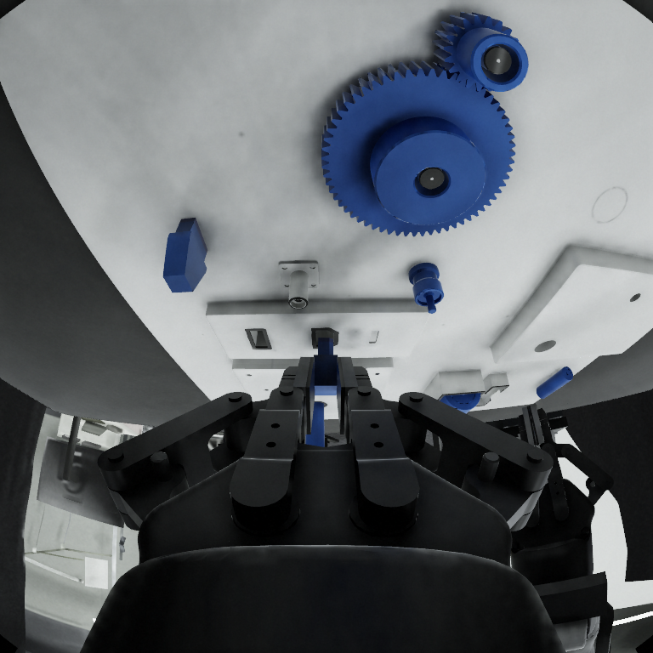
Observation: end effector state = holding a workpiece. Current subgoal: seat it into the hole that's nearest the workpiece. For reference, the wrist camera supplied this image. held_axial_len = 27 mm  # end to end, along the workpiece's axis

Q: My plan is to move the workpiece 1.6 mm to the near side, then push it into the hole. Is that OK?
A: Not yet. That move goes the wrong way. Tilt the workpiece's back end 7° to the near side, pivoting on its leading end. Shift the workpiece 1.6 mm to the far side. Then guide it straight in.

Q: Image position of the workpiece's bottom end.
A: (325, 343)

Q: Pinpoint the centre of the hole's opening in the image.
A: (325, 338)

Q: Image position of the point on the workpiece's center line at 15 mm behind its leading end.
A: (325, 369)

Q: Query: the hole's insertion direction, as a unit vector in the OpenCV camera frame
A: [-0.02, -0.85, 0.53]

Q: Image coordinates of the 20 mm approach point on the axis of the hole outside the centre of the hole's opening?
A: (325, 371)

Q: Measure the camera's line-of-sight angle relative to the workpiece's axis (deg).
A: 68°

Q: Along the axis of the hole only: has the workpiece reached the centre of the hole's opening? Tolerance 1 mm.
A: no

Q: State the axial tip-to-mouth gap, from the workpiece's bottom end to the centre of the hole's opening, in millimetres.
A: 4.0 mm

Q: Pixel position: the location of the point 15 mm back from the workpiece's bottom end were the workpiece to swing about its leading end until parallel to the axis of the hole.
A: (326, 368)

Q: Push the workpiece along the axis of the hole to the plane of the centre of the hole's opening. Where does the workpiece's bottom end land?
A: (325, 337)

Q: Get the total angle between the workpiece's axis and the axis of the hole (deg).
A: 7°
